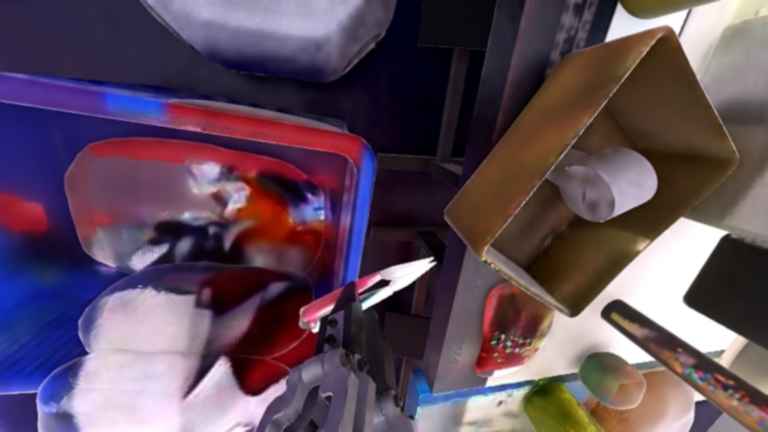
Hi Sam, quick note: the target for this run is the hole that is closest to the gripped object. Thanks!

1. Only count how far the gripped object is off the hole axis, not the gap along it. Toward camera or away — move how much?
2 mm toward the camera.
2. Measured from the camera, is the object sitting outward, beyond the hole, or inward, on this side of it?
Outward
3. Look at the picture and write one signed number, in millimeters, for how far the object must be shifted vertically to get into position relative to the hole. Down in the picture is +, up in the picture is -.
+3 mm
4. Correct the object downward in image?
Yes
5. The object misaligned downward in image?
No
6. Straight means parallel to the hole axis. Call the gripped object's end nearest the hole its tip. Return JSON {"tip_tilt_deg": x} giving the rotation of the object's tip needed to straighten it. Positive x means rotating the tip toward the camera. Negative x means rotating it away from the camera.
{"tip_tilt_deg": -10}
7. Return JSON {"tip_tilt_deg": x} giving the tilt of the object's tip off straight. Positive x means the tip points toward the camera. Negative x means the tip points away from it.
{"tip_tilt_deg": 10}
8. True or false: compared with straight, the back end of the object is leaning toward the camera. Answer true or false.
false
